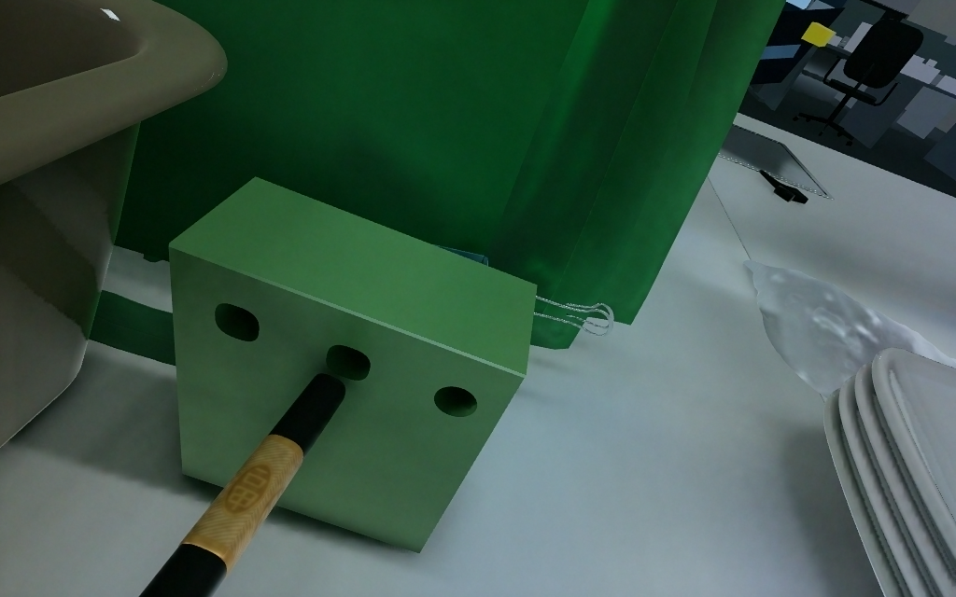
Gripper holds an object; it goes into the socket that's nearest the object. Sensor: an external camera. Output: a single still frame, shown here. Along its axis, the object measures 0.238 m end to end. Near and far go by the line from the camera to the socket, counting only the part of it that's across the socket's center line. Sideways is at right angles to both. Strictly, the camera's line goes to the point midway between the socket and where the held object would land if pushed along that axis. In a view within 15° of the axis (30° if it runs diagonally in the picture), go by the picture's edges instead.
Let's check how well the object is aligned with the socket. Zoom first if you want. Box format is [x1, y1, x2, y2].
[180, 280, 410, 510]
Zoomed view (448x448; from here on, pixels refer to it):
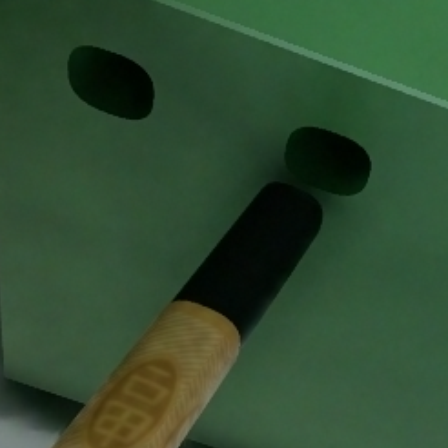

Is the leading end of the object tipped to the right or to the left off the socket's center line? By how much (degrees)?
5 degrees right

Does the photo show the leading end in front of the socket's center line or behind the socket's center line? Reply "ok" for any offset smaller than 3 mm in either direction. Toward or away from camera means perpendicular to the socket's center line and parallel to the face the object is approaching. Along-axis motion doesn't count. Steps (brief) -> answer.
Leading end at (292, 207), socket at (327, 162)
Gap along the axis ≈ 1.7 mm
Pushed straight in, it lands at (299, 195)
Its miss has a component of 42.5 px away from the viewer
Scale that way ≈ 6.67 px/mm
Offset = 42.5 / 6.67 = 6.4 mm
So: Behind

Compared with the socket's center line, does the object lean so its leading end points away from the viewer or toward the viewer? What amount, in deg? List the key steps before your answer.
Leading end at (292, 207)
10 mm back along its center line: (243, 275)
If it were straight, that would be at (248, 288)
The difference has a component of 7.7 px toward the viewer
At about 6.46 px/mm, that's 7.7 / 6.46 = 1.2 mm
Its tail end leans asin(1.2 / 10) = 7° that way, so its leading end points away from the viewer
So: 7 degrees away

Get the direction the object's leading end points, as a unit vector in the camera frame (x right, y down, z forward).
[0.19, -0.46, 0.87]
